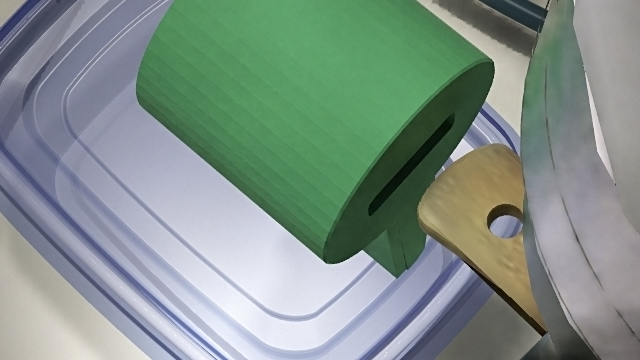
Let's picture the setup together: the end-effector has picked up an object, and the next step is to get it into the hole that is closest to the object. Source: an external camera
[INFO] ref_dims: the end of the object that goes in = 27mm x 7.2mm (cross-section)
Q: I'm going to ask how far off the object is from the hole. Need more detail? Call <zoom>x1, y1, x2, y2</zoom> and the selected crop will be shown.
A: <zoom>350, 20, 620, 290</zoom>
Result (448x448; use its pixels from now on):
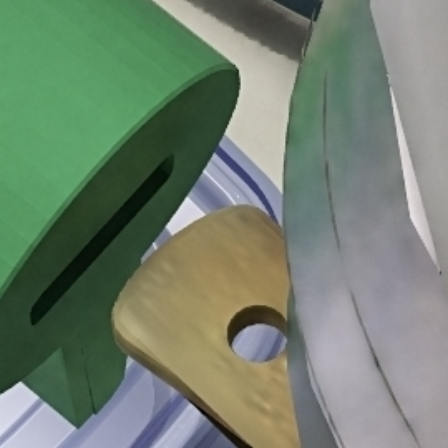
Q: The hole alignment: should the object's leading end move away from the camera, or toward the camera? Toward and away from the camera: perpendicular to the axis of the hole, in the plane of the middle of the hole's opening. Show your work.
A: Leading end at [161, 250], hole at [102, 239]
Gap along the axis ≈ 8.4 mm
Pushed straight in, it lands at [114, 212]
Its miss has a component of 7.4 px toward the camera
Scale that way ≈ 1.53 px/mm
Offset = 7.4 / 1.53 = 4.8 mm
Final answer: Away
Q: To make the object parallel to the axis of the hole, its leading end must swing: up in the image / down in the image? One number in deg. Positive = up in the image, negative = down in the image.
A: -5
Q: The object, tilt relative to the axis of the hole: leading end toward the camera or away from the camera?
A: Away
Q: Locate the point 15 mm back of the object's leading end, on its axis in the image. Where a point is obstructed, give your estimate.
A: [236, 324]
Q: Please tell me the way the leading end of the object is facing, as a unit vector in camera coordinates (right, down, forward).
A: [-0.64, -0.66, 0.38]
